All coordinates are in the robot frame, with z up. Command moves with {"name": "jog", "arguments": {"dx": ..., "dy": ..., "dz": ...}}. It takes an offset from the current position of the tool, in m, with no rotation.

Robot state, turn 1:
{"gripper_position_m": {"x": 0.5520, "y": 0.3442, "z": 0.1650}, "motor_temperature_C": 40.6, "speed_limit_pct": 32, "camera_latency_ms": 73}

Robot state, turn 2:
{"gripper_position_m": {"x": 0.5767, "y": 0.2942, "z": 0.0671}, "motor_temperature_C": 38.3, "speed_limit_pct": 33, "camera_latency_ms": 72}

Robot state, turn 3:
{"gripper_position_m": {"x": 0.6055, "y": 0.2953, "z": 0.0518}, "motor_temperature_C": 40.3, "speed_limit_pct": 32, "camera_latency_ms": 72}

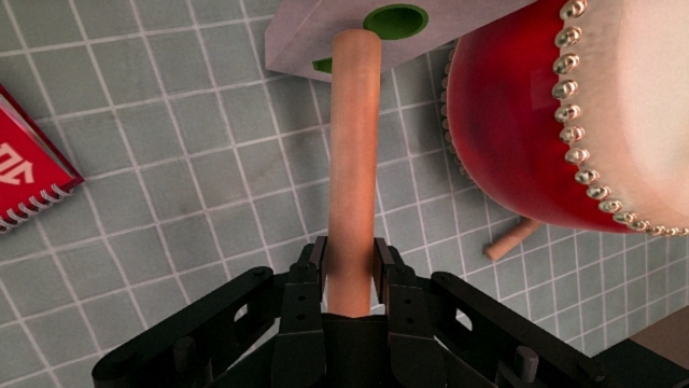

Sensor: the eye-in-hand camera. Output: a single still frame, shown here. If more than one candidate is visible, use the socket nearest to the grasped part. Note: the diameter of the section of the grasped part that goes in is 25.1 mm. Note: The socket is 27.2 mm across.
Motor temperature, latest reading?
40.3 C
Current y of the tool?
0.2953
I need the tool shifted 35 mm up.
{"name": "jog", "arguments": {"dx": 0.0000, "dy": 0.0000, "dz": 0.0350}}
